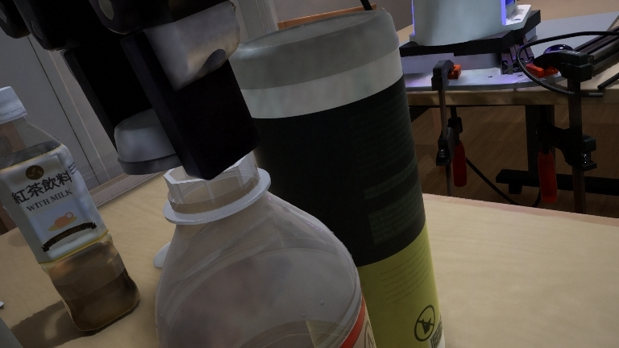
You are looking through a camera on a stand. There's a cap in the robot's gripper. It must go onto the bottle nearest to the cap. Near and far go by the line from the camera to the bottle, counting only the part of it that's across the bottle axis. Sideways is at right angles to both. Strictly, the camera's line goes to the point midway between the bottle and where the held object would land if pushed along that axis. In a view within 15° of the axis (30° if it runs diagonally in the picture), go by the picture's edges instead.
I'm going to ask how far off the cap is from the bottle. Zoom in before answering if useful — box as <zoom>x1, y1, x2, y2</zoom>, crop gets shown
<zoom>50, 70, 280, 300</zoom>
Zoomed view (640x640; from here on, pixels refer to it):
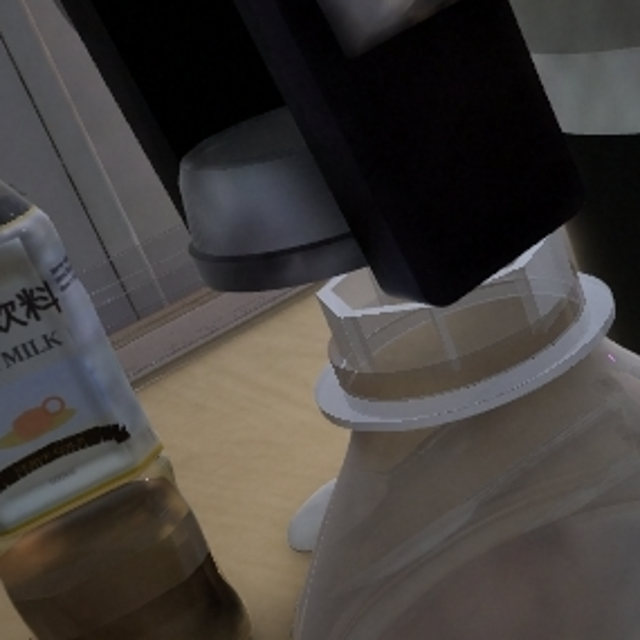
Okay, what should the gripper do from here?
Shift the cap 7.1 mm to the right and 6.9 mm toward the viewer. Then guide it straight on.
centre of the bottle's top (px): (437, 258)
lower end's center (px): (349, 228)
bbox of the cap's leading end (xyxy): [201, 173, 490, 294]
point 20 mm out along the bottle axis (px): (366, 66)
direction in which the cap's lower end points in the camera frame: [0.22, 0.89, 0.39]
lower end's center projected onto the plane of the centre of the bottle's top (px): (362, 262)
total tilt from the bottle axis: 1°
